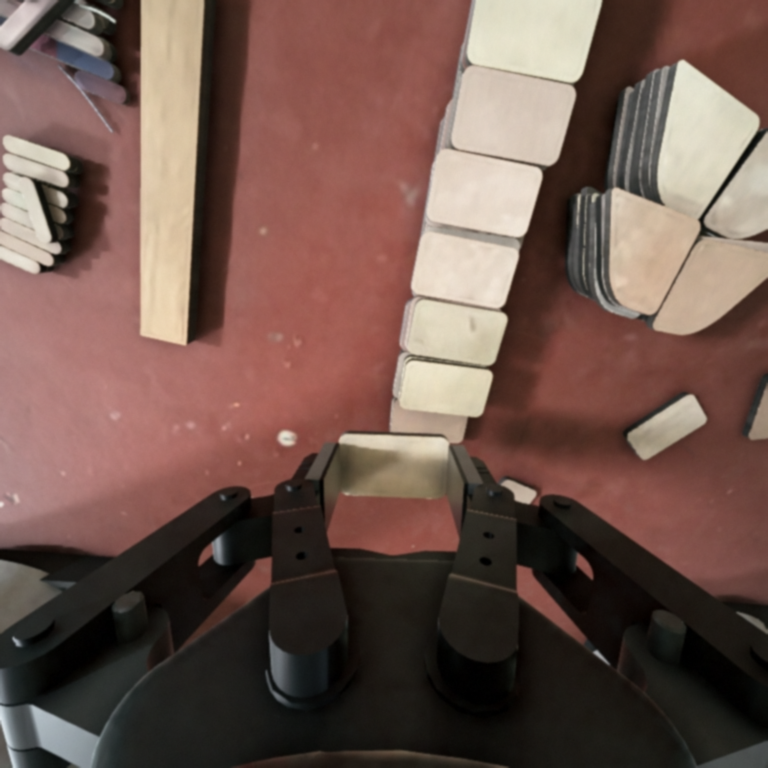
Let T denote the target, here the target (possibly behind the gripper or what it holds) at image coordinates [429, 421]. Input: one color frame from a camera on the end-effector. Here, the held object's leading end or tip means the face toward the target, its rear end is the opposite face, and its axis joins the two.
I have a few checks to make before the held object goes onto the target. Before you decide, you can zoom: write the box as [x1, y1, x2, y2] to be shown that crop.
[240, 290, 520, 570]
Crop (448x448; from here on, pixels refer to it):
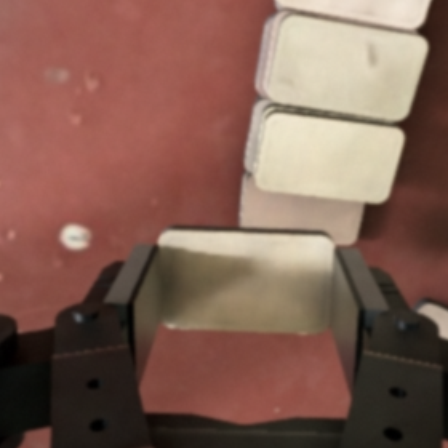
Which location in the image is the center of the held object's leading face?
(245, 275)
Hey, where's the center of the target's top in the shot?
(303, 210)
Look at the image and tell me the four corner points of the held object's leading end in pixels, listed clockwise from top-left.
(160, 224), (334, 230), (327, 326), (160, 319)
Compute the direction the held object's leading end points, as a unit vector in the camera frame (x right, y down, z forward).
[0.03, -0.19, 0.98]
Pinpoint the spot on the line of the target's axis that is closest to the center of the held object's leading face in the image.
(336, 313)
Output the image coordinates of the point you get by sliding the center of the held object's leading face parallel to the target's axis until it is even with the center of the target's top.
(235, 180)
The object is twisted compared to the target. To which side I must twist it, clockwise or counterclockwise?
Clockwise
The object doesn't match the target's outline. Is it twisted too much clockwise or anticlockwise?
anticlockwise
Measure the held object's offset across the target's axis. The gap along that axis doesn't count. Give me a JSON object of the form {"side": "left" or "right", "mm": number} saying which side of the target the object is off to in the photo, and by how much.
{"side": "left", "mm": 23.0}
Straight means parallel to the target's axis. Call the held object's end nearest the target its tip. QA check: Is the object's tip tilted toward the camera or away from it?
The tip is tilted 11° away from the camera.
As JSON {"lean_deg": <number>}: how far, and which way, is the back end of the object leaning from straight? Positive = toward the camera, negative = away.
{"lean_deg": 11}
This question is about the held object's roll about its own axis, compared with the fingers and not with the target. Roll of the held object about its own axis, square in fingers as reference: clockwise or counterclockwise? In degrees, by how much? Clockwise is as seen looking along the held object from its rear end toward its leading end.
clockwise, 1°
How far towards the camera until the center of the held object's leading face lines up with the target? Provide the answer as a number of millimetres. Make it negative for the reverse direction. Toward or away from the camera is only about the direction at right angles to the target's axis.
-19.3
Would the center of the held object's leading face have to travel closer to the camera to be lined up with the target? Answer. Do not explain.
no
